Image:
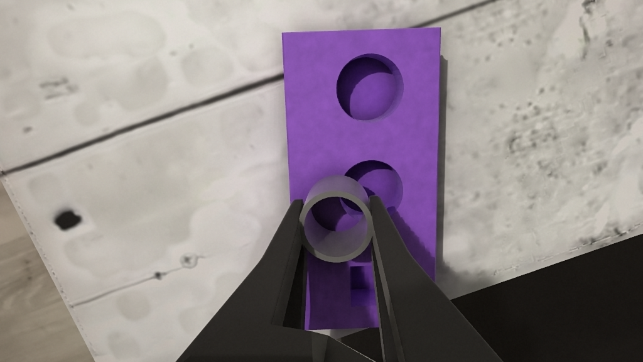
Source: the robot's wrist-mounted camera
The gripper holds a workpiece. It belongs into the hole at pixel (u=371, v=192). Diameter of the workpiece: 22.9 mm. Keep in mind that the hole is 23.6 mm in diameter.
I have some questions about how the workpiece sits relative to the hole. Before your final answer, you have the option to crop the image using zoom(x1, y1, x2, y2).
zoom(240, 90, 460, 310)
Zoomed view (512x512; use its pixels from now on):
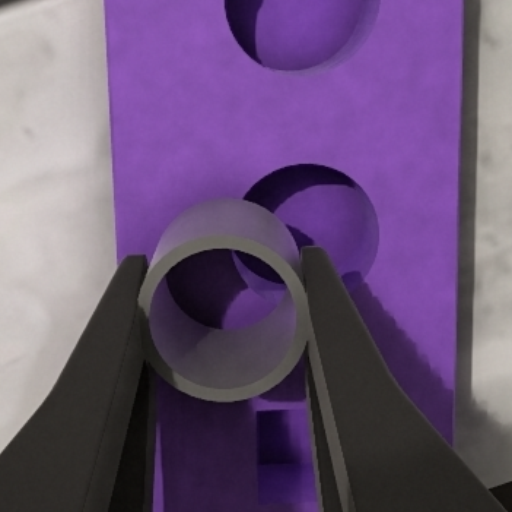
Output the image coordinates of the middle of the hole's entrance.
(304, 237)
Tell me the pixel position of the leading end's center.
(227, 270)
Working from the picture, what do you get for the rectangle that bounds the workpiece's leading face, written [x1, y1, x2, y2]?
[153, 198, 300, 340]
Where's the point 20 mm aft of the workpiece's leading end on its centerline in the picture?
(223, 310)
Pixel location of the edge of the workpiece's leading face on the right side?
(301, 271)
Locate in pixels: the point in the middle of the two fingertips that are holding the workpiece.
(225, 276)
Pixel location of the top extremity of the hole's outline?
(306, 163)
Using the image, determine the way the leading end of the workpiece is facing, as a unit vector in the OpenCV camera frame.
[0.06, -0.21, 0.98]
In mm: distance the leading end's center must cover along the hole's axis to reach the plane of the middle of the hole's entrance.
3.2 mm
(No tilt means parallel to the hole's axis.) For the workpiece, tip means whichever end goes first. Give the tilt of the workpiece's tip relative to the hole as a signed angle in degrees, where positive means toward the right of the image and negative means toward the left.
+5°
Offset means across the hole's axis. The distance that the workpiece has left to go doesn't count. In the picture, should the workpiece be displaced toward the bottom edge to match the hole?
No
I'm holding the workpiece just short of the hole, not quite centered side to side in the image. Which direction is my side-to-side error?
Leftward.
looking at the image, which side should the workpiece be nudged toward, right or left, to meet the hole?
right
